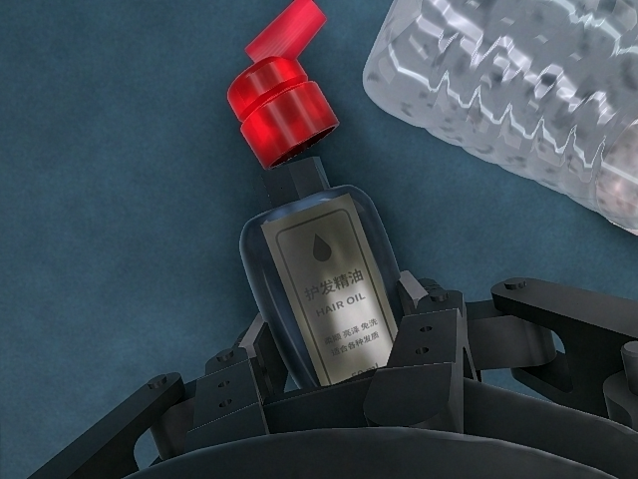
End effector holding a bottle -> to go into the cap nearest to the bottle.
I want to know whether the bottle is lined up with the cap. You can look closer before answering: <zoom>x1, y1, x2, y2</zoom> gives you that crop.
<zoom>120, 70, 490, 440</zoom>
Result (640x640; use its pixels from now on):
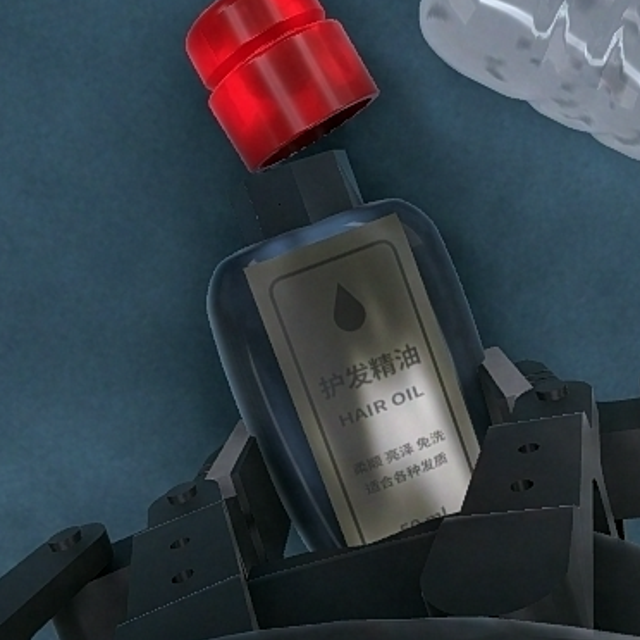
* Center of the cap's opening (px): (315, 133)
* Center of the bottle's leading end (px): (286, 170)
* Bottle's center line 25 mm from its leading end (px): (326, 282)
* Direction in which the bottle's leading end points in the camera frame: [-0.34, -0.93, -0.11]
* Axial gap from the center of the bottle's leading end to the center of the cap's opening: 3.2 mm
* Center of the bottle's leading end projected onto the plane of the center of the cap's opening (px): (277, 156)
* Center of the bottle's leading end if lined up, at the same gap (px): (323, 147)
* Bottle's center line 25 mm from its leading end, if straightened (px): (347, 272)

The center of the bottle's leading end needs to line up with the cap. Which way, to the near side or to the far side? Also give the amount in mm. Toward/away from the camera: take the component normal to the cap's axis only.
Hard to tell from this view: somewhere between 4.0 mm to the near side and 10.0 mm to the far side. I'd look again from closer, or from another side.
